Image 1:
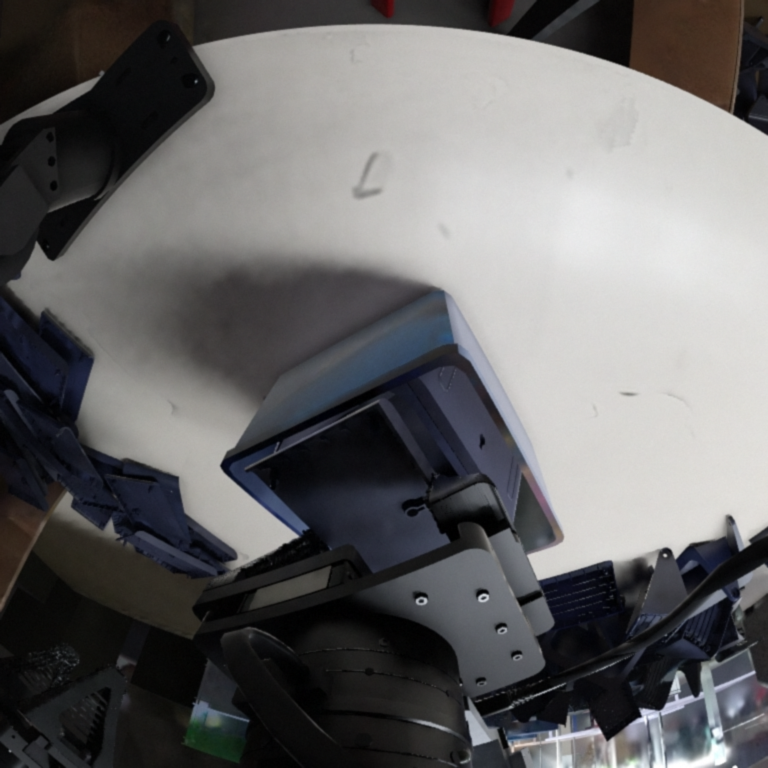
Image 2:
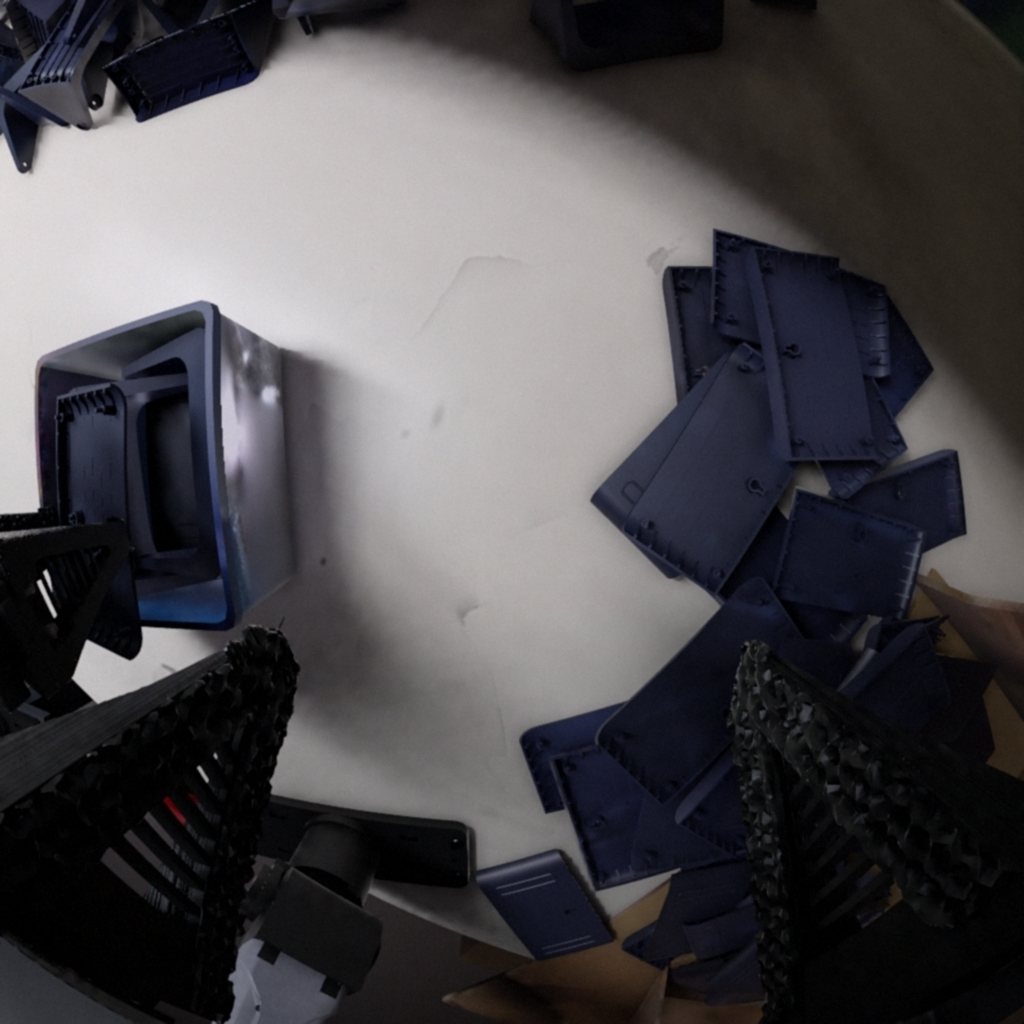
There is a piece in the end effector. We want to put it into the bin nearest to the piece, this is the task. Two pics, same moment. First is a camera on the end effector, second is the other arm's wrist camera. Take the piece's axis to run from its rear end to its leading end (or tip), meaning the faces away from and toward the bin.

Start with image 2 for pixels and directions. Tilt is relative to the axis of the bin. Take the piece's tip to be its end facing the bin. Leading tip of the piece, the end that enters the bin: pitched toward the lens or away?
Toward the lens
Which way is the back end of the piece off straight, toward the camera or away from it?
Away from the camera, by 14°.
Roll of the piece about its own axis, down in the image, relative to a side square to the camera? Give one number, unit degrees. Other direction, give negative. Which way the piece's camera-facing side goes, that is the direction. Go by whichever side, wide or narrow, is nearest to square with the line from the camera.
8
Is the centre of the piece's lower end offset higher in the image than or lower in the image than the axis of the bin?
Lower
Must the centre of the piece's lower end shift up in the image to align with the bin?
Yes
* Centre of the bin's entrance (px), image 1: (403, 513)
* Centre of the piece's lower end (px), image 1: (381, 515)
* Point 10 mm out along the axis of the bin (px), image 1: (402, 527)
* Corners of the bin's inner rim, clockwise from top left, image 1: (224, 465), (456, 358), (559, 540), (376, 586)
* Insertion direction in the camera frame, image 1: [0.10, -0.58, 0.81]
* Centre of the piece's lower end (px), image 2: (97, 519)
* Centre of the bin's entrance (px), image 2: (112, 477)
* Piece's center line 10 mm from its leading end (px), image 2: (82, 522)
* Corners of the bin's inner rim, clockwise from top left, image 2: (39, 363), (208, 306), (231, 623), (60, 614)
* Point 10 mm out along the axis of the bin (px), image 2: (100, 478)
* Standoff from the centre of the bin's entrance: 15 mm
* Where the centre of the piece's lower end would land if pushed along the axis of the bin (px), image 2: (116, 516)
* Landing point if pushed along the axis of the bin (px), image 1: (384, 493)
